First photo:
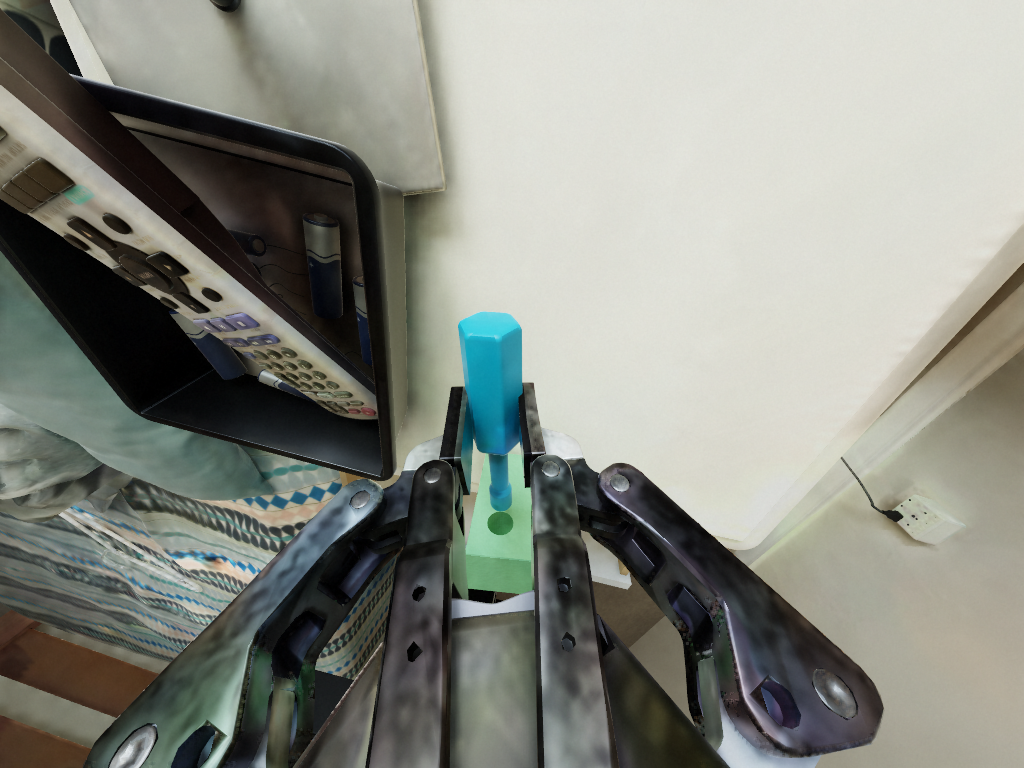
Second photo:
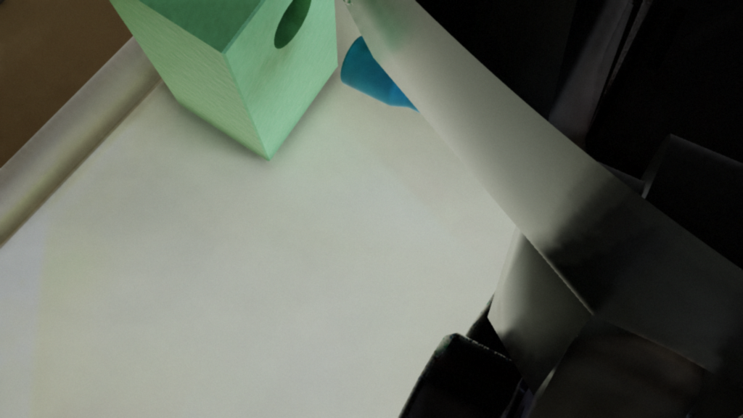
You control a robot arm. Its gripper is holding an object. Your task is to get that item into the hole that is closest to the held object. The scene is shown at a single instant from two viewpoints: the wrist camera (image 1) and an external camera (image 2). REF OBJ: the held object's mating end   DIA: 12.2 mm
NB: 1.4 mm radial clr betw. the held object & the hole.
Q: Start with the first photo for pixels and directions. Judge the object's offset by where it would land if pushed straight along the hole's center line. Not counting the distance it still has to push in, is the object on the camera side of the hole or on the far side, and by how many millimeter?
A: On the far side, 2 mm.
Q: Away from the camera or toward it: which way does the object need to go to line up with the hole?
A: toward
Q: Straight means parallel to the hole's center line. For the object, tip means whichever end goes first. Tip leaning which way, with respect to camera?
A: Away from the camera.
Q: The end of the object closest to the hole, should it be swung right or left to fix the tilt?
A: It should be swung left.
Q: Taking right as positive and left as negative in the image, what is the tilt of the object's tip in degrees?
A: 4°
